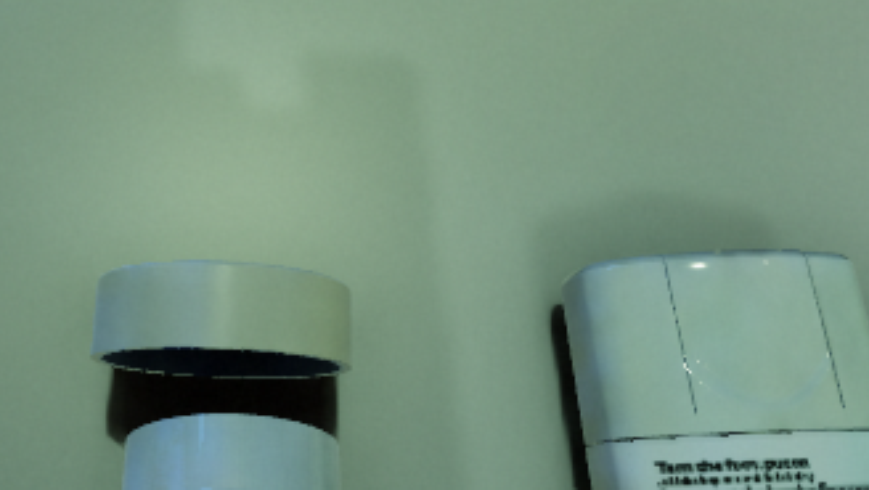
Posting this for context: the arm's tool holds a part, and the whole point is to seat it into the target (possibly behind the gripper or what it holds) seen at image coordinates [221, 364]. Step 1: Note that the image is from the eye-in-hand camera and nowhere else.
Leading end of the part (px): (232, 447)
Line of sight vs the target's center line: 83.8°
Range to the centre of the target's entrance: 17.0 cm
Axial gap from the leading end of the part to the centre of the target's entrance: 11.7 mm
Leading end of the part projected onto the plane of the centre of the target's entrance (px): (235, 363)
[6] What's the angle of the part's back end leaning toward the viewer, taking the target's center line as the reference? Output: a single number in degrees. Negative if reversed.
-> 13.3
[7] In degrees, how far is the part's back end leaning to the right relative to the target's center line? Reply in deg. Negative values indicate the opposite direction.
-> 0.6
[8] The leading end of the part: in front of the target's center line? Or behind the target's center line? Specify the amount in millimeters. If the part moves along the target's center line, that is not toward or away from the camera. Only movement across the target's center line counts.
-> Can't tell exactly from this view: somewhere between 5.0 mm in front and 10.0 mm behind. I'd look again from closer, or from another side.
